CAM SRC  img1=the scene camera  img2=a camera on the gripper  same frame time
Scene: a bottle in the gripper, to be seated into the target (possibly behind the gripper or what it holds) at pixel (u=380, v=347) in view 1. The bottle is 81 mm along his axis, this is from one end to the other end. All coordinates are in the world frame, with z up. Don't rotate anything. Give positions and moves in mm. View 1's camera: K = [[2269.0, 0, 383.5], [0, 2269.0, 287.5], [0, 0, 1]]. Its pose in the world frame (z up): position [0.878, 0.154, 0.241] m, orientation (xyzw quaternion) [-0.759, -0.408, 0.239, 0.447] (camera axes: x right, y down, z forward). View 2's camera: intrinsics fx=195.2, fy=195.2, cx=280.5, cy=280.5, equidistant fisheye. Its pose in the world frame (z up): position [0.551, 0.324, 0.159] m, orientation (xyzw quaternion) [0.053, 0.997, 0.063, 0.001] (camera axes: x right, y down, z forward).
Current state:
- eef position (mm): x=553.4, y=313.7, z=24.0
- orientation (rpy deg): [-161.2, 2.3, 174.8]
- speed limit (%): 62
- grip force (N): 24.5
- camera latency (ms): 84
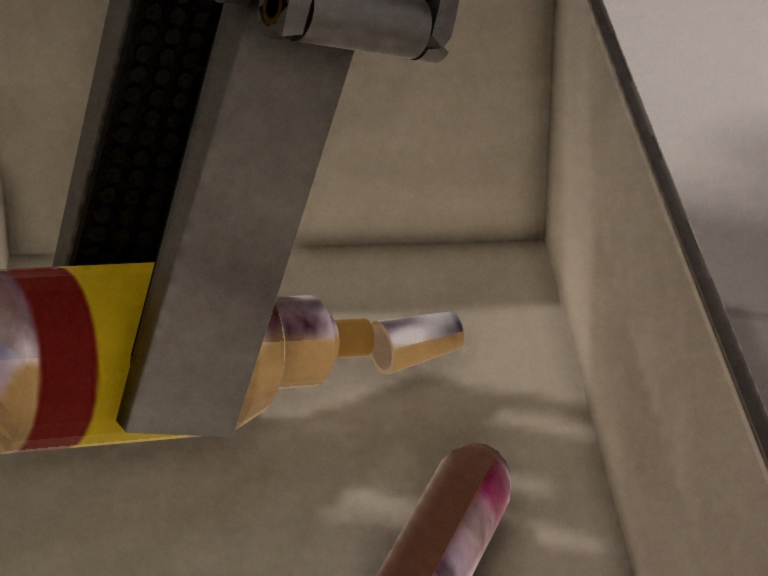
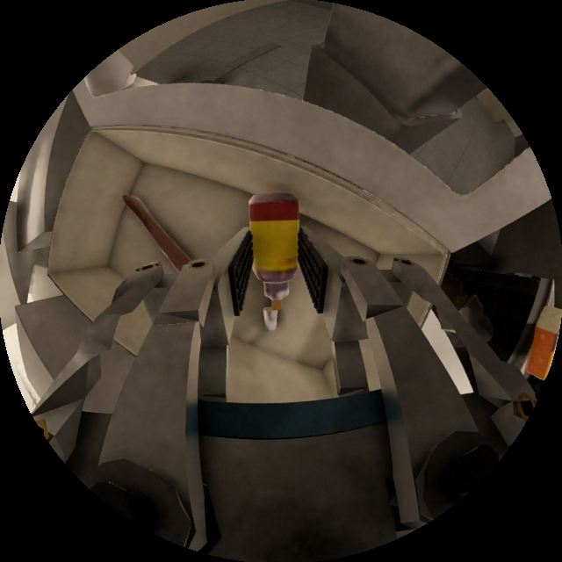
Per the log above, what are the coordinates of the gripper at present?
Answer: x=553.4, y=313.7, z=24.0

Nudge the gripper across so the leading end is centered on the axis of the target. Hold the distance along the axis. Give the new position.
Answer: x=558.5, y=313.2, z=24.0
